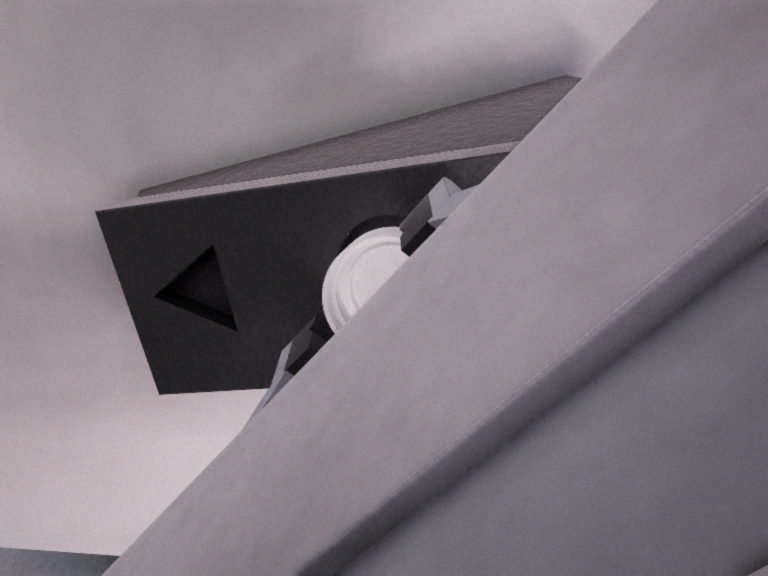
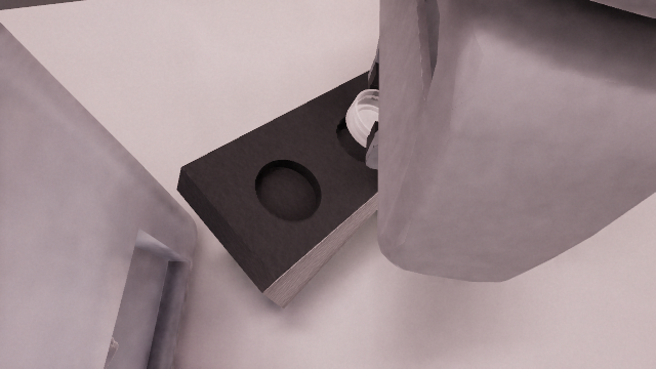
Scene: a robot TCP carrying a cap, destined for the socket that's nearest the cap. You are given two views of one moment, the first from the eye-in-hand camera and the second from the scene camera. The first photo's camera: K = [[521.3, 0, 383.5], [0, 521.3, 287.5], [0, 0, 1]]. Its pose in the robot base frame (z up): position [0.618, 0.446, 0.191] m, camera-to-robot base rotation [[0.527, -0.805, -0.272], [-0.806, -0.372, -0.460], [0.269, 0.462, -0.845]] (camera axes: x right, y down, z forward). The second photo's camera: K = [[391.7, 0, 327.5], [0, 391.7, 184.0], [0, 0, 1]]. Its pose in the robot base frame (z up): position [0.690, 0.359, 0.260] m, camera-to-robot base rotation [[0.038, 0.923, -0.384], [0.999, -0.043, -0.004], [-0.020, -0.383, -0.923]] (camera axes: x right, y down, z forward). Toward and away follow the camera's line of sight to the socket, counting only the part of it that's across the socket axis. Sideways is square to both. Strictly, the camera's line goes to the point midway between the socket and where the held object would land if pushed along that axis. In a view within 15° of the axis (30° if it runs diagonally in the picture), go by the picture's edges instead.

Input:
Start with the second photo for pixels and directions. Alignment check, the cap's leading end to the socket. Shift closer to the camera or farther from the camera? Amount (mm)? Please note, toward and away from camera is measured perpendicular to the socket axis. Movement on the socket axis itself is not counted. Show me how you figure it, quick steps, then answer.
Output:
The second photo: leading end at (371, 127), socket at (363, 138)
The first photo: leading end at (395, 285), socket at (392, 272)
Let g be the gap along the axis, d the offset away from the second photo's camera, and s the offset to the right in the second photo
s ≈ -0.2 mm
In the second photo it looks 7.3 mm out along the axis: 0.72 g + 0.69 d = 7.3
In the first photo it looks 2.1 mm across the axis (right is positive): -0.74 d - 0.68 s = 2.1
Solving: g = 12.7 mm, d = -2.7 mm
So: farther, 2.7 mm

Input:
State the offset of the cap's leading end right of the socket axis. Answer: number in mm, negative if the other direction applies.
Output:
-0.2

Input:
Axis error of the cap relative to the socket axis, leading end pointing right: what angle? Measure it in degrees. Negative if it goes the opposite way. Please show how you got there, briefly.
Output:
Leading end at (371, 127)
10 mm back along its center line: (381, 116)
If it were straight, that would be at (381, 116)
The difference has a component of 0.4 px right
At about 1.96 px/mm, that's 0.4 / 1.96 = 0.2 mm
Its back end leans asin(0.2 / 10) = 1° that way, so its leading end points left
So: -1
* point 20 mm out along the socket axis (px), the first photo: (380, 298)
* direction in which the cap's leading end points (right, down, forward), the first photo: [0.16, -0.34, 0.93]
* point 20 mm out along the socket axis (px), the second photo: (380, 116)
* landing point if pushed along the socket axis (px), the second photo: (360, 141)
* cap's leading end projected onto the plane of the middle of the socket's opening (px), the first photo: (401, 269)

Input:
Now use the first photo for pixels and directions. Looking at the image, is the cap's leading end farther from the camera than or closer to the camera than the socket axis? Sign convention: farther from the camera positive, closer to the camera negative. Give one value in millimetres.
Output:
-1.7

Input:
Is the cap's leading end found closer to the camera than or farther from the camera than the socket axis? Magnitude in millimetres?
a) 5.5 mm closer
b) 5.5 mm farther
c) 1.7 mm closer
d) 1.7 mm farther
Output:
c
